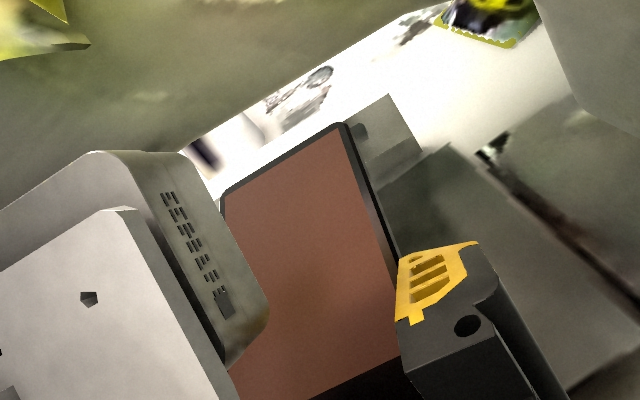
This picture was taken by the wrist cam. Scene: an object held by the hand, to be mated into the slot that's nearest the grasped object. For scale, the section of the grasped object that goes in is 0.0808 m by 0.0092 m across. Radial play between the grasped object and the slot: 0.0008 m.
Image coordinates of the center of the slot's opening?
(301, 168)

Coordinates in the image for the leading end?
(282, 160)

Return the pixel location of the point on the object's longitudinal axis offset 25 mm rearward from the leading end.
(287, 188)

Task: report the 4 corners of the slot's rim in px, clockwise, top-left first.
(234, 198), (361, 121), (371, 137), (245, 212)

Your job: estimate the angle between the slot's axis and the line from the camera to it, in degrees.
24.6

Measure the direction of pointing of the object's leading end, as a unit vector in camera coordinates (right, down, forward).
[-0.16, -0.62, 0.77]

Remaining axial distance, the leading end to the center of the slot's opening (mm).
1.5 mm

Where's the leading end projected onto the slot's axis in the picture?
(301, 169)

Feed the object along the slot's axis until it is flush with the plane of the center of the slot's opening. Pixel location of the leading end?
(282, 159)

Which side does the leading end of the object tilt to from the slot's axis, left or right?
Left

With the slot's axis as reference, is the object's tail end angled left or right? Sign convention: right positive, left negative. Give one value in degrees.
6.4

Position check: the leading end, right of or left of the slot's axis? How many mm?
9.8 mm left

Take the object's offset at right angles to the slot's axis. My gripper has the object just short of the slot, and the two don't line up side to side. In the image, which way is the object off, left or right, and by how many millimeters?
Left, 9.8 mm

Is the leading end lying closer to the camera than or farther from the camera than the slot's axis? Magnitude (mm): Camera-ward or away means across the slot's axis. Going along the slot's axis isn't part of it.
5.5 mm closer

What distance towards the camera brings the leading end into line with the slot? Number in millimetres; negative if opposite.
-5.5

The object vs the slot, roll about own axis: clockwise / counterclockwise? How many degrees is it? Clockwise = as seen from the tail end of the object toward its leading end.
0.3° counterclockwise

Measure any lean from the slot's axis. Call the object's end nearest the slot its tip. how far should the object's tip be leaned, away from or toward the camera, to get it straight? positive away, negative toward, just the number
+10.6°

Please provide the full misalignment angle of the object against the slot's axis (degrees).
12.4

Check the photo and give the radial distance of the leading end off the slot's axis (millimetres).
11.3
